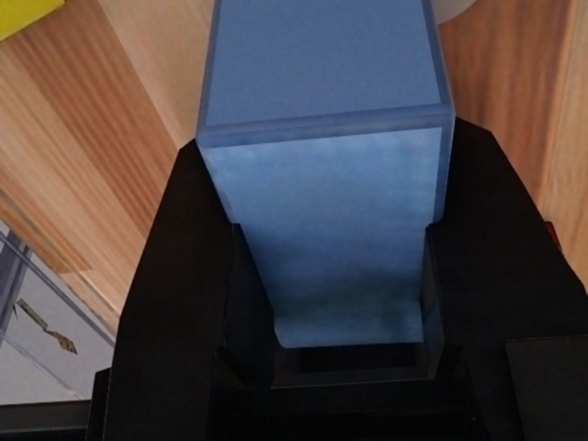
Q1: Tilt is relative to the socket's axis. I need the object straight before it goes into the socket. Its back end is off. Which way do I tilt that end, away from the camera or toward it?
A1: Away from the camera.
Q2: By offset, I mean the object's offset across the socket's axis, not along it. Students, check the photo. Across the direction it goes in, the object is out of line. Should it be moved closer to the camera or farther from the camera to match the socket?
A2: Closer
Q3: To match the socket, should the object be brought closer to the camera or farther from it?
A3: Closer
